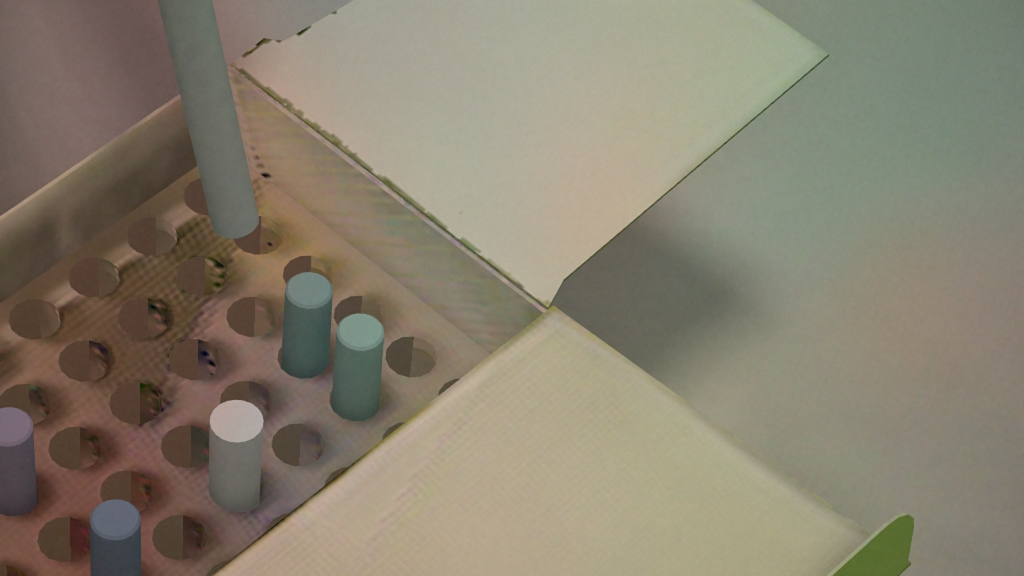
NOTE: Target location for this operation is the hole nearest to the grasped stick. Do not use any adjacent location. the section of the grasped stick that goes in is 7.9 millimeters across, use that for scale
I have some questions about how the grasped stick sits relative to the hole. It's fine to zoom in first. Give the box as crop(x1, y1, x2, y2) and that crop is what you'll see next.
crop(50, 20, 430, 400)
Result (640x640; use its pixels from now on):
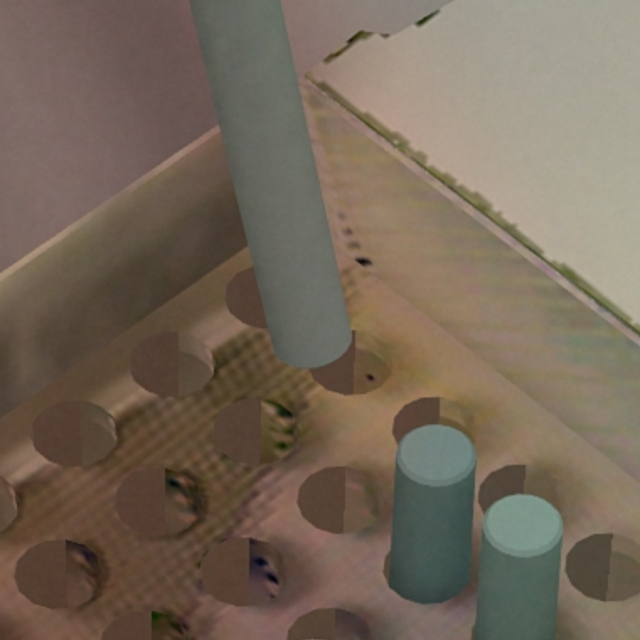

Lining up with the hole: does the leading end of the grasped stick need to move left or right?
Right

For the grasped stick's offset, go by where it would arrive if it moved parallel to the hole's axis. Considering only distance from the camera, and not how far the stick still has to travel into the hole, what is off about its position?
It is too far from the camera

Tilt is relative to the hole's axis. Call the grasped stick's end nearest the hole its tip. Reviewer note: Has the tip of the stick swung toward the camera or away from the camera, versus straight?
The tip has swung 8° toward the camera.

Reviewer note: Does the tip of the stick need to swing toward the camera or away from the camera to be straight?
The tip needs to swing 8° away from the camera.

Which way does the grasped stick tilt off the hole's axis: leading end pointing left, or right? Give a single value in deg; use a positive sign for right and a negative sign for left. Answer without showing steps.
11

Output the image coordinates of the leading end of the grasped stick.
x=313, y=345

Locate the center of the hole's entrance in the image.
x=340, y=499

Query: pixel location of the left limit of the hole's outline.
x=296, y=498

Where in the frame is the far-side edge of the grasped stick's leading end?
x=315, y=318

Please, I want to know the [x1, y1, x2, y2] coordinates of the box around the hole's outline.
[296, 466, 384, 533]

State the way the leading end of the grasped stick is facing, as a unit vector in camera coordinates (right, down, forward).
[0.12, 0.73, 0.67]

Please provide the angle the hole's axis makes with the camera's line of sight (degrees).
39

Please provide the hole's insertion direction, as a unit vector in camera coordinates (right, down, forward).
[-0.08, 0.64, 0.77]

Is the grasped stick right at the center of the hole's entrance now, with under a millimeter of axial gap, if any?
No

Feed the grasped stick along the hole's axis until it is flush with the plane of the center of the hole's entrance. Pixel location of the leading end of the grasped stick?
x=309, y=487

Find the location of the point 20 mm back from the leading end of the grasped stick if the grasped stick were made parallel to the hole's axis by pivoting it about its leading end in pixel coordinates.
x=317, y=209
